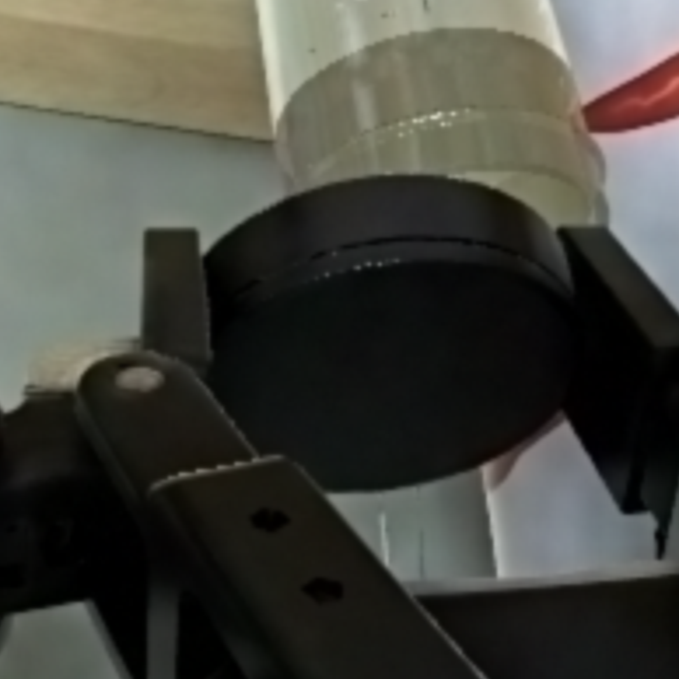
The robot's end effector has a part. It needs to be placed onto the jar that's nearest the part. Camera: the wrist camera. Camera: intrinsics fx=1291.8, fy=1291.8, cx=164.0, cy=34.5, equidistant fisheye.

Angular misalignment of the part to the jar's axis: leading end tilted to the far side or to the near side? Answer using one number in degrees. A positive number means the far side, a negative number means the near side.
12

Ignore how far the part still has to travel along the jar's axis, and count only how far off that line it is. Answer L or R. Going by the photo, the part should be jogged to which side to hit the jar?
R

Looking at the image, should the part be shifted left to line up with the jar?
No

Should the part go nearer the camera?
No
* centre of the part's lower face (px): [375, 310]
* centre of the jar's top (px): [452, 252]
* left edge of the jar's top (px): [292, 281]
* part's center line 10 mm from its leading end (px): [385, 372]
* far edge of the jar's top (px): [460, 320]
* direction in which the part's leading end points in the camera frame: [-0.02, -0.63, 0.77]
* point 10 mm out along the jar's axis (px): [464, 315]
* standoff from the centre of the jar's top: 12.0 mm
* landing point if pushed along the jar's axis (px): [362, 229]
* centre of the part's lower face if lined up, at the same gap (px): [467, 329]
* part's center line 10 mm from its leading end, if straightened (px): [385, 380]
